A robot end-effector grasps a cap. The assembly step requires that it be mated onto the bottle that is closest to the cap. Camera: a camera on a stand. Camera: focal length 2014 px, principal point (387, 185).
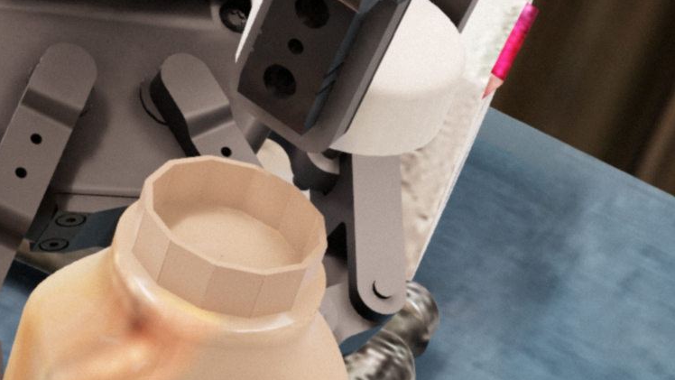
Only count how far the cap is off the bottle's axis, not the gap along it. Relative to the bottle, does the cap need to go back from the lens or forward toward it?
Forward toward the lens, 22.0 mm.

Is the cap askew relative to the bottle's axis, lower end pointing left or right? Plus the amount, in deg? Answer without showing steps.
right, 0.3 degrees

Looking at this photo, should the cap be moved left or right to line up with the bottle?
It should be moved left.

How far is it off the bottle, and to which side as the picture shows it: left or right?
10.0 mm to the right

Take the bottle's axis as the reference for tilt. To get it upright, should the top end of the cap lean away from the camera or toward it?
away

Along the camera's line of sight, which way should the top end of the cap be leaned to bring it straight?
Away from the camera

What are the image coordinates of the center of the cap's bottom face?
(339, 88)

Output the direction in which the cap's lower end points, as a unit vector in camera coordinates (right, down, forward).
[-0.30, 0.76, 0.58]

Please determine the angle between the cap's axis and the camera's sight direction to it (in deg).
56.8 degrees

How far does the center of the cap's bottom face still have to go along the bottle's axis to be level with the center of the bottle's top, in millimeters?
19.7 mm

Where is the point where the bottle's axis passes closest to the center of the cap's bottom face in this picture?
(267, 127)

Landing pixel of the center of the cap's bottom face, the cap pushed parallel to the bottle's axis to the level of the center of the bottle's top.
(308, 170)
